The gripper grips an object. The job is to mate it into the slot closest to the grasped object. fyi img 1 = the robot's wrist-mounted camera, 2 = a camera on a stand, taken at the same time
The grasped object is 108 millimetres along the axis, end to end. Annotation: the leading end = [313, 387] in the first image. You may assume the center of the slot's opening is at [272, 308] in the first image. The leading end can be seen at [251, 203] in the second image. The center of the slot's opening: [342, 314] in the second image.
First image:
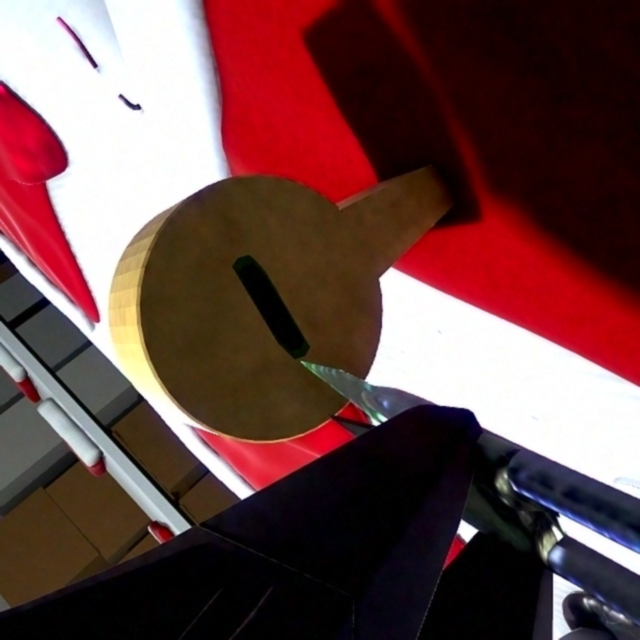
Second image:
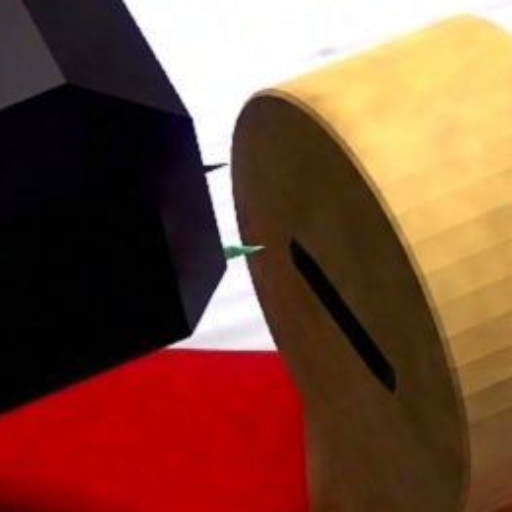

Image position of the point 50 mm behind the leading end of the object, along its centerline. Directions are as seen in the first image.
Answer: [454, 466]
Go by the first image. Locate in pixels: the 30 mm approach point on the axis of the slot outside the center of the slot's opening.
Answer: [344, 301]
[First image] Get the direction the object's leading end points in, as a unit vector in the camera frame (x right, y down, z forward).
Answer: [-0.43, -0.15, 0.89]
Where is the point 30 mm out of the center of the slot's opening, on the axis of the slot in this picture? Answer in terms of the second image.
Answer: [117, 408]
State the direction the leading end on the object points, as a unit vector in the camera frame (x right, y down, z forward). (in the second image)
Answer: [0.94, -0.19, 0.29]
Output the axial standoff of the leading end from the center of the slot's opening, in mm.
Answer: 2 mm
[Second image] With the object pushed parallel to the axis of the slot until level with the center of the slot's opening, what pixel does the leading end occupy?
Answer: [265, 197]
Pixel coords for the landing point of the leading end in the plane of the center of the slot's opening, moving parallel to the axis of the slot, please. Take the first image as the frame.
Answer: [309, 386]
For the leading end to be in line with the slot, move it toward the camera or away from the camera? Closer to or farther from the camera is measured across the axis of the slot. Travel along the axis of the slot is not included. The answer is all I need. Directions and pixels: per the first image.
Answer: Toward
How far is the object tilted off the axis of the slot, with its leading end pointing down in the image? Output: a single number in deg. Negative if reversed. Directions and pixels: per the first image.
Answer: -10.0
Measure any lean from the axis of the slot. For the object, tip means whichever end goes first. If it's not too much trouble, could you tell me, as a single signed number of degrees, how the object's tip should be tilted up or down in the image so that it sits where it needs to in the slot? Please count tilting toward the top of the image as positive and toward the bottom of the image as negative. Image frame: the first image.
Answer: -10.0°
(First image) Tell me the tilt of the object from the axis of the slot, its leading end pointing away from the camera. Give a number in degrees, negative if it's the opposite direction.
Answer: 2.3
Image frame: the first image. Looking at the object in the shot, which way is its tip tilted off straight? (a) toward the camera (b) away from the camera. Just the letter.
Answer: b
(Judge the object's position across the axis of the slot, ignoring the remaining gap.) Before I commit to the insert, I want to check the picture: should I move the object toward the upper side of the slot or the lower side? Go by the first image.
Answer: Move it toward the upper side in the picture.
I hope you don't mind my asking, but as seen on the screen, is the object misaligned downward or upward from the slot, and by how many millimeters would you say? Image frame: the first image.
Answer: Downward, 17 mm
